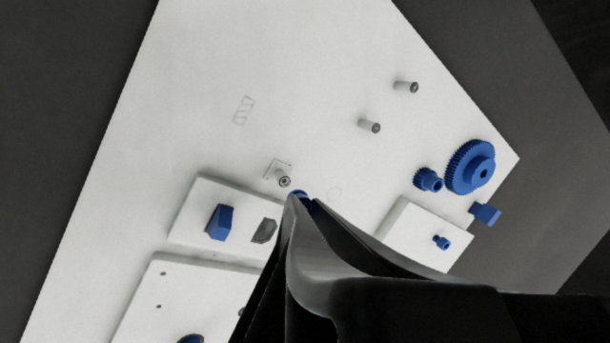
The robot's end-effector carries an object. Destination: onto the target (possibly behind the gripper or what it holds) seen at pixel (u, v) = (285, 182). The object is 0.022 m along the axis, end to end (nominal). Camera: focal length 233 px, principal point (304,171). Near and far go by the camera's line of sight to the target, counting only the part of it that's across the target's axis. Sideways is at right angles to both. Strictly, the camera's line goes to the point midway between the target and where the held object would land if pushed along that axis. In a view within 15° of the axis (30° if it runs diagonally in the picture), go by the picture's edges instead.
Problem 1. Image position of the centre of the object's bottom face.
(297,199)
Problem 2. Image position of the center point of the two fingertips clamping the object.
(300,199)
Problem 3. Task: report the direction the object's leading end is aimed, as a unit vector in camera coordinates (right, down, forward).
[-0.25, -0.22, 0.94]
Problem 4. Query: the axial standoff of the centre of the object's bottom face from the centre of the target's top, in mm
16 mm
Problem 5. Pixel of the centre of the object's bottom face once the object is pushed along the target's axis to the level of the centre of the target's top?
(289,188)
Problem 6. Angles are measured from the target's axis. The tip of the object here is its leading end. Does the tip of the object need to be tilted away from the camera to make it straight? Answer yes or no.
no
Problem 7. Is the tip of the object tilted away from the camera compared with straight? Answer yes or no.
yes
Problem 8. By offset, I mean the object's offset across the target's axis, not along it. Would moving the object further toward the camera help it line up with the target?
Yes
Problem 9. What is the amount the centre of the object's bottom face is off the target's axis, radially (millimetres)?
7 mm
